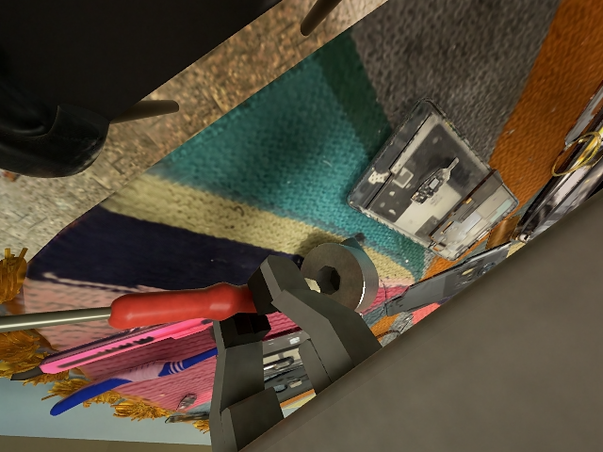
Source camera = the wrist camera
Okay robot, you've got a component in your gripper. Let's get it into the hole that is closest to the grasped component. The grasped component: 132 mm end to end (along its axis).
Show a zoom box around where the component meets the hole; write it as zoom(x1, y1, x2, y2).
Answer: zoom(280, 250, 380, 350)
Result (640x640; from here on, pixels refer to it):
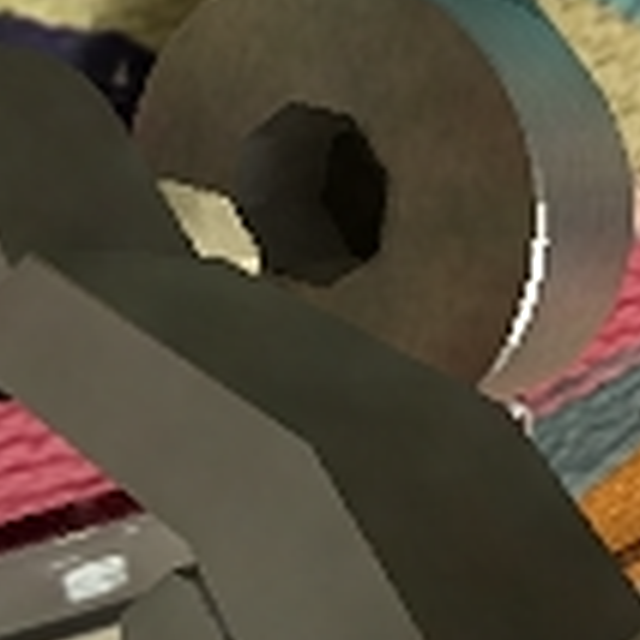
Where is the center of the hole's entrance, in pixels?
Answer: [307, 193]
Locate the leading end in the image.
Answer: [191, 266]
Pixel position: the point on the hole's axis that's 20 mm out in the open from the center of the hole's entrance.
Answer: [193, 200]
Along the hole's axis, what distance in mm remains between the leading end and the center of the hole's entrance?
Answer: 13.2 mm
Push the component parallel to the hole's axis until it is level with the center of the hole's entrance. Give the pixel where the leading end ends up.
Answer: [266, 257]
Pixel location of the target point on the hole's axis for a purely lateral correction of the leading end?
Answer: [235, 197]
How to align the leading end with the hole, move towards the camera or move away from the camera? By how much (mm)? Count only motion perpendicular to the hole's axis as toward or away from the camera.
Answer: 6.0 mm towards
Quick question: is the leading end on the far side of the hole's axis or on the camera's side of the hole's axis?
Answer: Far side
